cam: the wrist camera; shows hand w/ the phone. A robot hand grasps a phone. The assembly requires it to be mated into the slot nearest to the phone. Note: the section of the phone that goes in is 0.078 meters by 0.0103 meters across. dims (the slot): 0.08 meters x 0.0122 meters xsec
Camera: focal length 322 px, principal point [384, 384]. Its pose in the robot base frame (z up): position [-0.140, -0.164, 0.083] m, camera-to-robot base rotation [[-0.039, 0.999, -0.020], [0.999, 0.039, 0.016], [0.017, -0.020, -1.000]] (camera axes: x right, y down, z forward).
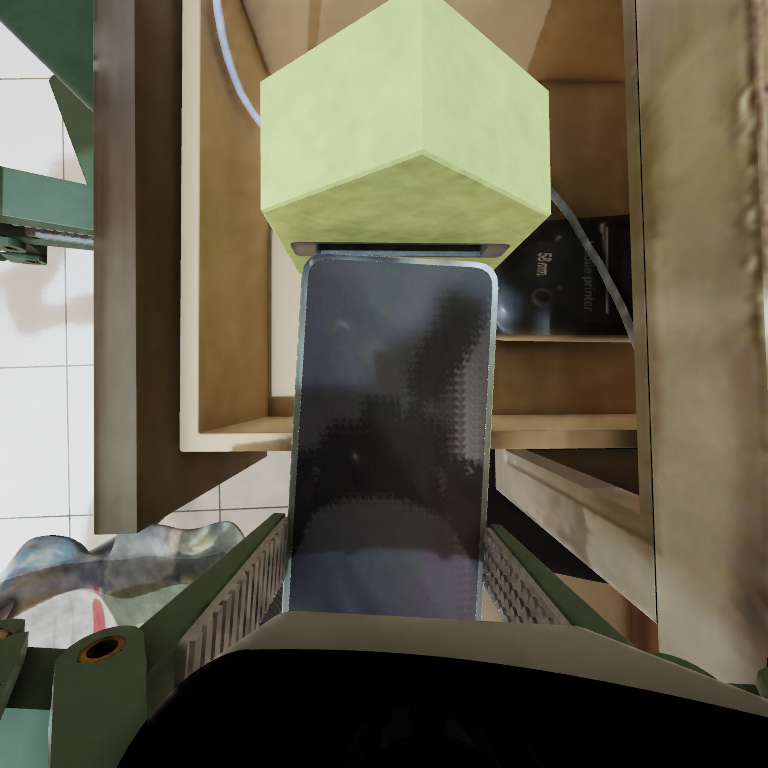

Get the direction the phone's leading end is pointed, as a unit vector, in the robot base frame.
[-1.00, 0.01, 0.01]

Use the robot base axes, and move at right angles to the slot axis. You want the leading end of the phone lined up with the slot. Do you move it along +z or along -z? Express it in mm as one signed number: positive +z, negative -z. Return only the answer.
-19.8

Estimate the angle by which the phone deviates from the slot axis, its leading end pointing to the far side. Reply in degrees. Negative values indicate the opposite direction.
-0.1

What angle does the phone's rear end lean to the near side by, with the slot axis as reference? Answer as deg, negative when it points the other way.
-0.1

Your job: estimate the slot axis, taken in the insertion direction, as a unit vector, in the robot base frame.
[-1.00, -0.05, 0.00]

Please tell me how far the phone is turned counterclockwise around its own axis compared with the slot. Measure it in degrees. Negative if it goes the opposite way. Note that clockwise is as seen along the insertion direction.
+1.3

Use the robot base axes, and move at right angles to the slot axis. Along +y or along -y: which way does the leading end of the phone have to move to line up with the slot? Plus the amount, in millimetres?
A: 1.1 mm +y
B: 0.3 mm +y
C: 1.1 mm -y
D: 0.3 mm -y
A

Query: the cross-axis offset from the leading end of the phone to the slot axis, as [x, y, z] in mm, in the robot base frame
[-0.1, 1.1, -19.8]

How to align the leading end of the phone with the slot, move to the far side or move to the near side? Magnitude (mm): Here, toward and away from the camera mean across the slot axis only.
far side, 19.9 mm

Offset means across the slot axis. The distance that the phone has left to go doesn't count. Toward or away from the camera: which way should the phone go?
Away from the camera
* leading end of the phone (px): [401, 260]
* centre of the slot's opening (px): [400, 250]
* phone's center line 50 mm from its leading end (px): [395, 383]
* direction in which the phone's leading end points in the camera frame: [0.05, -1.00, 0.01]
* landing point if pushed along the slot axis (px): [401, 229]
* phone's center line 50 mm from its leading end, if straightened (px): [403, 383]
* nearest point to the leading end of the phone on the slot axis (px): [401, 277]
